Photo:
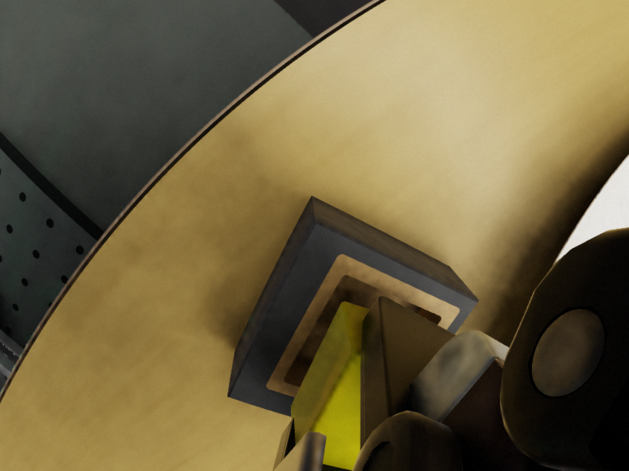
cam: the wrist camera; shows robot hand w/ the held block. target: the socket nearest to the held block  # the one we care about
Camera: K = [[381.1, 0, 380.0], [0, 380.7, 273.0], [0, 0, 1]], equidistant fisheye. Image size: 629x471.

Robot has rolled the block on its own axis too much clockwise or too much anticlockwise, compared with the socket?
anticlockwise

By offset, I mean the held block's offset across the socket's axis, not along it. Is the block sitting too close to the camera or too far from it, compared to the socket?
Too far

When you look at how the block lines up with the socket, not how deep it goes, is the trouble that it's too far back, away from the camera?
Yes
